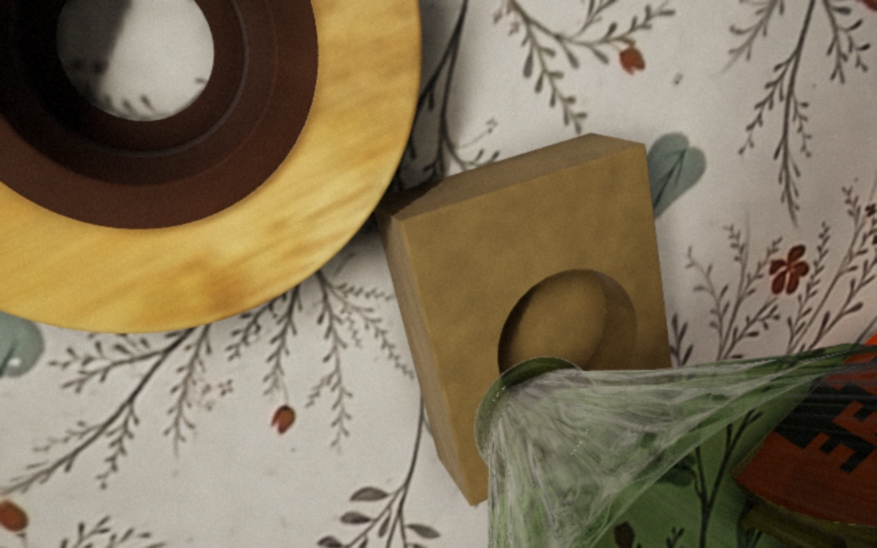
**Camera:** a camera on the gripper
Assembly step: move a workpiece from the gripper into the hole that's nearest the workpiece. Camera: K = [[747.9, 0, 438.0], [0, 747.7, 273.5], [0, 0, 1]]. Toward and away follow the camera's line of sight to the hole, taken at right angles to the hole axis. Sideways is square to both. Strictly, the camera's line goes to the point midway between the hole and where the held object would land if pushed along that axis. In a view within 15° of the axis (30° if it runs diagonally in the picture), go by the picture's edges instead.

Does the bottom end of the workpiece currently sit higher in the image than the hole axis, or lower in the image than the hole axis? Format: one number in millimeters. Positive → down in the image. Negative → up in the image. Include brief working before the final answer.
Leading end at (534, 417), hole at (569, 344)
Gap along the axis ≈ 5.3 mm
Pushed straight in, it lands at (524, 407)
Its miss has a component of 77.0 px down in the image
Scale that way ≈ 4.35 px/mm
Offset = 77.0 / 4.35 = 17.7 mm
Answer: 17.7

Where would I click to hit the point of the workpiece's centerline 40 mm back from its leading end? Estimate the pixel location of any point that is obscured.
(635, 518)

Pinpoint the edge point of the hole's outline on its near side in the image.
(519, 298)

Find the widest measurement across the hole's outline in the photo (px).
156 px

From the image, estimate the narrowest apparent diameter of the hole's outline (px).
128 px

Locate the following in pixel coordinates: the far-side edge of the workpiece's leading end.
(575, 450)

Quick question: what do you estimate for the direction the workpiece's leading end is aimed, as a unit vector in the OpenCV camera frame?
[-0.33, -0.27, 0.91]

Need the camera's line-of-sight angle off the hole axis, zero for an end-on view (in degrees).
36 deg

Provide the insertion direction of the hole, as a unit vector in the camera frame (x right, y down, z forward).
[-0.33, -0.27, 0.90]

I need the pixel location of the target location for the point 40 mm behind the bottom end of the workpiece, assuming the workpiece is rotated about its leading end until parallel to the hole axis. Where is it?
(636, 519)
